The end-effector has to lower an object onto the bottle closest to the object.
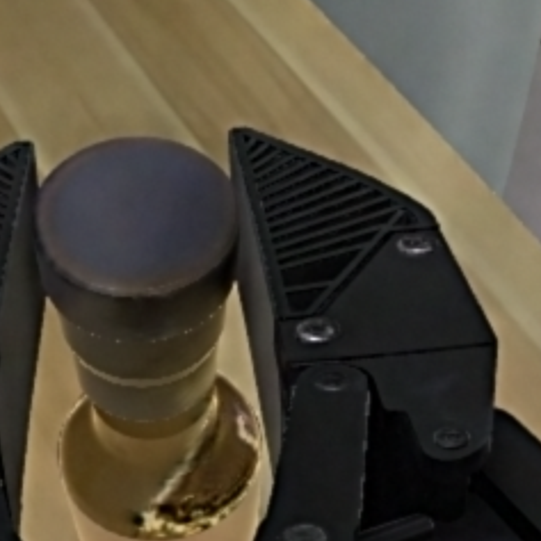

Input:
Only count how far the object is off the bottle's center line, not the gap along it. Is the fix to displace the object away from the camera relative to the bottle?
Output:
Yes
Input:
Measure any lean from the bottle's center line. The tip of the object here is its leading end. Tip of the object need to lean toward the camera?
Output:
No
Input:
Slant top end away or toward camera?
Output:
toward
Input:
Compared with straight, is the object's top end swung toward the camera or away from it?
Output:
The top end is swung away from the camera.
